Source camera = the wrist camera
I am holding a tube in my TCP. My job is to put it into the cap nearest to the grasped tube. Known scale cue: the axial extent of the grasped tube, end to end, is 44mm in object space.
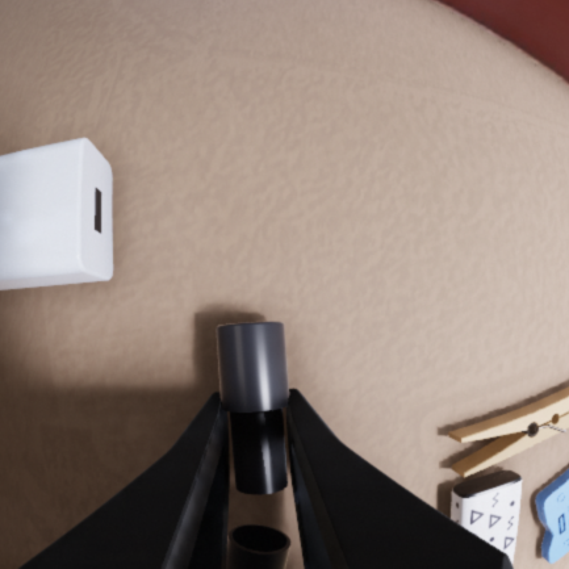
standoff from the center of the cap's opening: 1.81 cm

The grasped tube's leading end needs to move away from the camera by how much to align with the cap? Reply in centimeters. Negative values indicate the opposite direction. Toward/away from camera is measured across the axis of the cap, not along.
+0.27

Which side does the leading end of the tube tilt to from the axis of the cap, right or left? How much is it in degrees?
13 deg right

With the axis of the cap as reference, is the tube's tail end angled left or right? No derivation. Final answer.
left
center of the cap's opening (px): [259, 537]
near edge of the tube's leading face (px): [259, 494]
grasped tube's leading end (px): [261, 485]
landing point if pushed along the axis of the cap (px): [251, 541]

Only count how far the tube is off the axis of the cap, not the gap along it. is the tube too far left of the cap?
yes

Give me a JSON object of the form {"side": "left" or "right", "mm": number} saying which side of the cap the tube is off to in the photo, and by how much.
{"side": "left", "mm": 2.0}
